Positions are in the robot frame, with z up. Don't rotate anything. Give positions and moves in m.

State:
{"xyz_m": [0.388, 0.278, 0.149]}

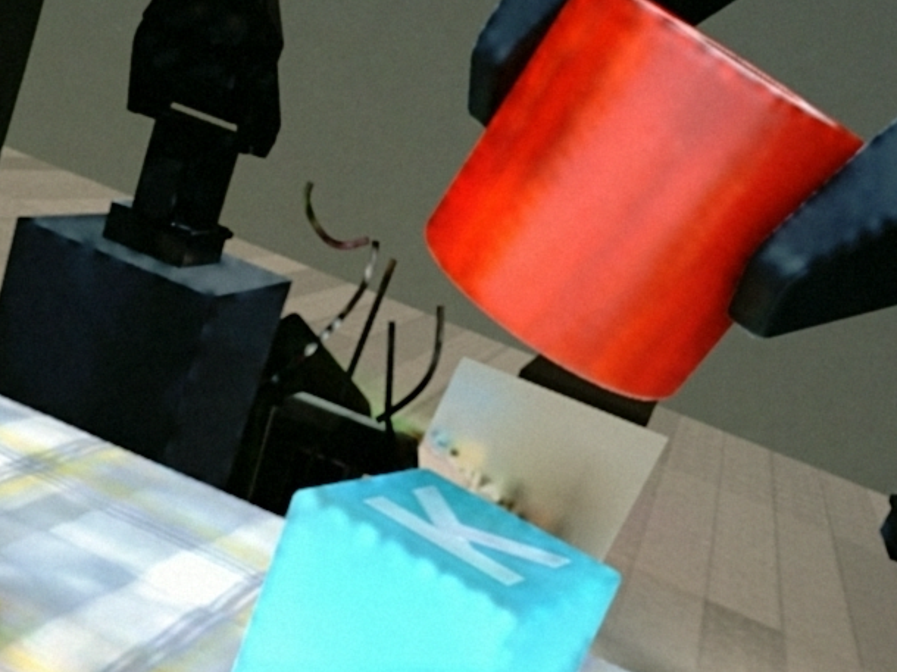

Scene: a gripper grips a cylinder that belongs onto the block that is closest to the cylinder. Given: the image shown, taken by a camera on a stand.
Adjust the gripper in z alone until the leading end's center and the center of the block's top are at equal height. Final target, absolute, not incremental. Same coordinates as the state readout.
[0.388, 0.278, 0.122]
